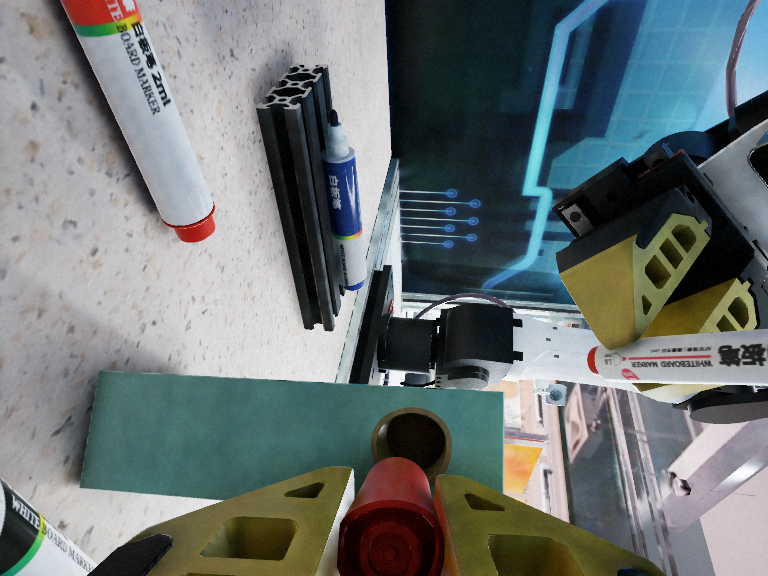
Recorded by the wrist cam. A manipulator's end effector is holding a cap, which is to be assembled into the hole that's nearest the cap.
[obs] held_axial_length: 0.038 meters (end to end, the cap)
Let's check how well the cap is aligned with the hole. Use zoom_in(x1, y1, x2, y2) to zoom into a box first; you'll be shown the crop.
zoom_in(280, 306, 550, 576)
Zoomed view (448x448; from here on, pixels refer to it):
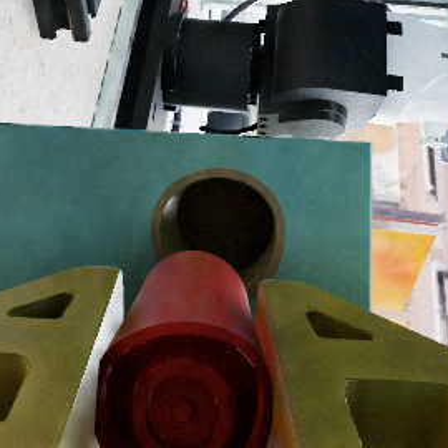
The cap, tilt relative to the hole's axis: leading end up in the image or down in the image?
Up
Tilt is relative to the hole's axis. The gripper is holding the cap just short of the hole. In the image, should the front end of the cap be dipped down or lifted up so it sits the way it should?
down
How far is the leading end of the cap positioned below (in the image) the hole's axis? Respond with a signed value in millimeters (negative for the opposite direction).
9.0
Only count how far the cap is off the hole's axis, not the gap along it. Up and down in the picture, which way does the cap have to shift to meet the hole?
Up
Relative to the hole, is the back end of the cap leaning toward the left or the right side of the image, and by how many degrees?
Toward the right side, 4 degrees
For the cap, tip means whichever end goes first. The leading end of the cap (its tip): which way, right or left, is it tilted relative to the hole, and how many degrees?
Left, 4°
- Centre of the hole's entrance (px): (217, 235)
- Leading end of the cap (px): (193, 306)
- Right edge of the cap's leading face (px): (248, 307)
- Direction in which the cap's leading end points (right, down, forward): [0.05, 0.15, 0.99]
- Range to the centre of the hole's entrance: 12.4 cm
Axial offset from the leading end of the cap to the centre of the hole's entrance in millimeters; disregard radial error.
Unclear when looking along the axis: probably 0 to 12 mm. A side view would settle it.
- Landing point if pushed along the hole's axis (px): (196, 299)
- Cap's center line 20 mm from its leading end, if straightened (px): (177, 342)
